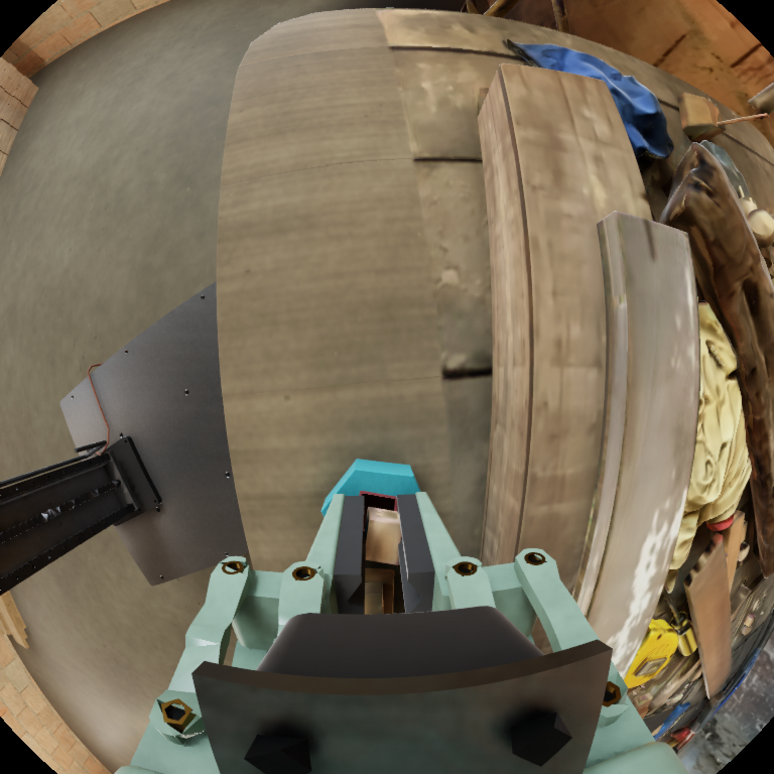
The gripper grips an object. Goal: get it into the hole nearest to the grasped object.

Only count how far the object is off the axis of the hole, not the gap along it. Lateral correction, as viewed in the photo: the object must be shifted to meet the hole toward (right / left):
Left
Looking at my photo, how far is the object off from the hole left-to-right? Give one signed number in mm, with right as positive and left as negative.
+2 mm
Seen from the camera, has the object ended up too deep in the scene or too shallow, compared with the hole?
Too deep
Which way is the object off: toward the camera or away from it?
Away from the camera, 4 mm.
